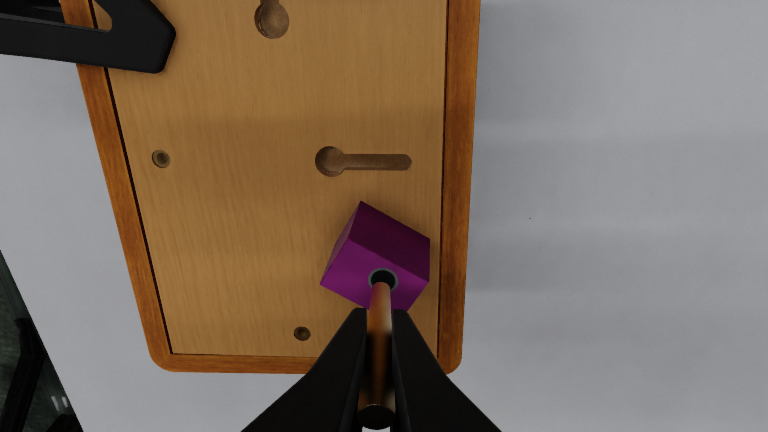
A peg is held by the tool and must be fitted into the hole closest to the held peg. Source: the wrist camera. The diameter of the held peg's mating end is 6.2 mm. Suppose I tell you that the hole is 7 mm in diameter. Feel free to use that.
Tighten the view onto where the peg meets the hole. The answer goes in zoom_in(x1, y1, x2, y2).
zoom_in(320, 250, 460, 390)
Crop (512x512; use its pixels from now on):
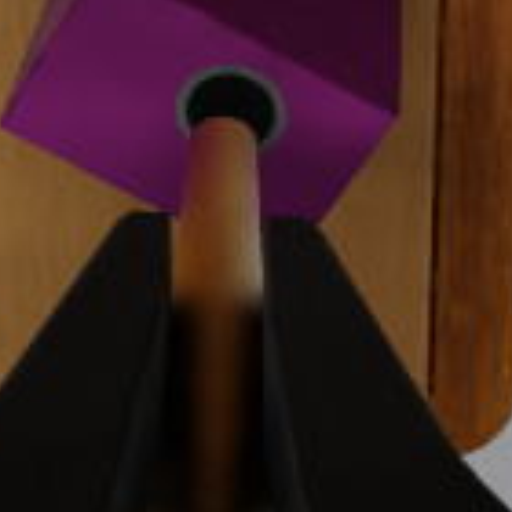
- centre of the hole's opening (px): (230, 112)
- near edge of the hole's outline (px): (237, 74)
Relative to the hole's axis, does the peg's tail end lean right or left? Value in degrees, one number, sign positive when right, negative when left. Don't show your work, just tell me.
5
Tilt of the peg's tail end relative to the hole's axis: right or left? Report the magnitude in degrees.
5 degrees right
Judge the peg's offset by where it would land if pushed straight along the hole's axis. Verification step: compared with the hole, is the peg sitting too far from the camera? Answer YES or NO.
NO
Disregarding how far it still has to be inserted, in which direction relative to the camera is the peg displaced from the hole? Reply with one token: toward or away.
toward
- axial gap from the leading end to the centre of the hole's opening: 5.5 mm
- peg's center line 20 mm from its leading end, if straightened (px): (192, 317)
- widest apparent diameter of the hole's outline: 90 px
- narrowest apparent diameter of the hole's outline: 76 px
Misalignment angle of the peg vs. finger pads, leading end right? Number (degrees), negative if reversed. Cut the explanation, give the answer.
0
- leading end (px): (222, 143)
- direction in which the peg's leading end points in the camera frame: [0.02, -0.49, 0.87]
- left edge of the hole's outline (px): (186, 104)
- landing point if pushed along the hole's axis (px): (229, 104)
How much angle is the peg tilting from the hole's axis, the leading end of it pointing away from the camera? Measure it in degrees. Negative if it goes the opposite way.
-4
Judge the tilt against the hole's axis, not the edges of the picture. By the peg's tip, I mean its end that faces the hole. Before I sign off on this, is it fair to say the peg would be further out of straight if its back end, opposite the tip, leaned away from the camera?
Yes
